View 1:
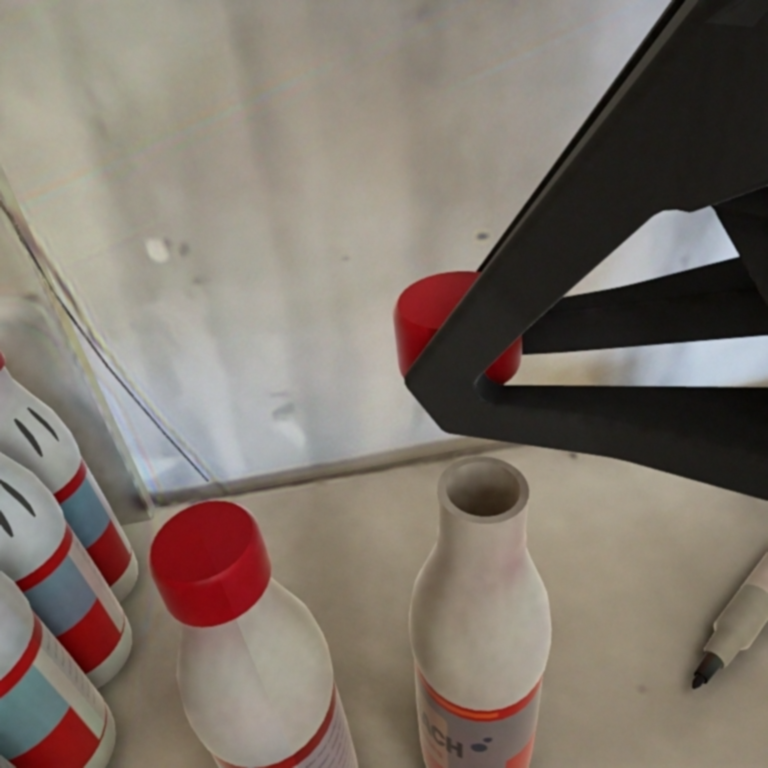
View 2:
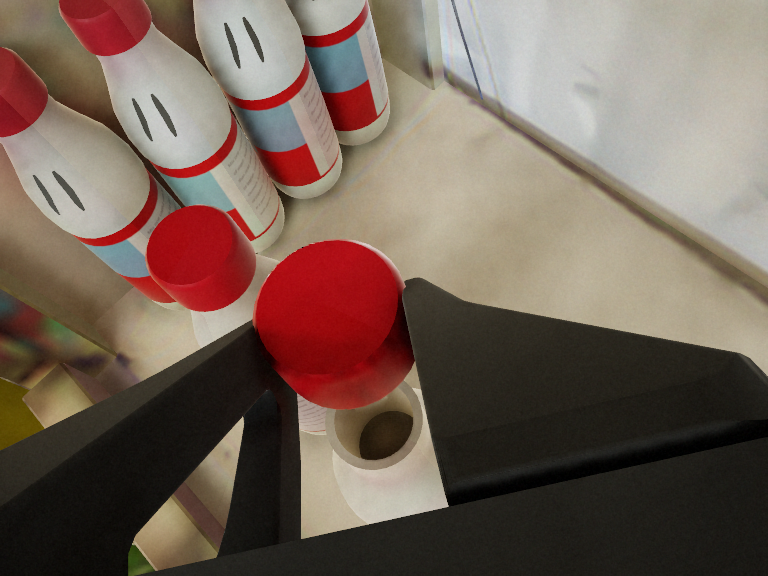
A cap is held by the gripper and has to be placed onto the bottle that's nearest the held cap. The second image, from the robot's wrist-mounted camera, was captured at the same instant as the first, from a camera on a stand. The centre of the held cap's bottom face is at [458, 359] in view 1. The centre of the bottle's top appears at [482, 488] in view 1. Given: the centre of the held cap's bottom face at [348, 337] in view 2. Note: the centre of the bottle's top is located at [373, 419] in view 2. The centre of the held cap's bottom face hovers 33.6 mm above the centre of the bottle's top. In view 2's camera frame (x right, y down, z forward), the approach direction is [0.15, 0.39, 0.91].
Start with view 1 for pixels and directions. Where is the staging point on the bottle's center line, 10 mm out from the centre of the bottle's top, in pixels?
[483, 456]
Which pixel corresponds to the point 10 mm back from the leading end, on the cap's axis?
[456, 317]
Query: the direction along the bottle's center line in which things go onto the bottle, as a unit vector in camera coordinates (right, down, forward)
[0.08, 0.80, 0.59]
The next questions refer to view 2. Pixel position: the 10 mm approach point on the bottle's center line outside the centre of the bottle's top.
[365, 408]
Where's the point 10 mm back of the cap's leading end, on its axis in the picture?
[333, 315]
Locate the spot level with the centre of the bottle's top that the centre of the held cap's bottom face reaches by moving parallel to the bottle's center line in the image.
[378, 388]
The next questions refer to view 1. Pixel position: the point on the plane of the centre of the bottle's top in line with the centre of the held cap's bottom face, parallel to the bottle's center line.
[459, 474]
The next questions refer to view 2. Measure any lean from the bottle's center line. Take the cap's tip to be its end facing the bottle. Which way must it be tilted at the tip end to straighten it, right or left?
left
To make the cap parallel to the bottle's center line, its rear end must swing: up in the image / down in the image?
down
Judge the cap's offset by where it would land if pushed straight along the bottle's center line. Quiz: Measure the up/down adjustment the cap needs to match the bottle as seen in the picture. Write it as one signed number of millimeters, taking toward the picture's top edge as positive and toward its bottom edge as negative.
-6.7 mm
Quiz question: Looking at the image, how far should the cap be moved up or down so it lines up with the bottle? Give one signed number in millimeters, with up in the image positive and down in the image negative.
-6.7 mm
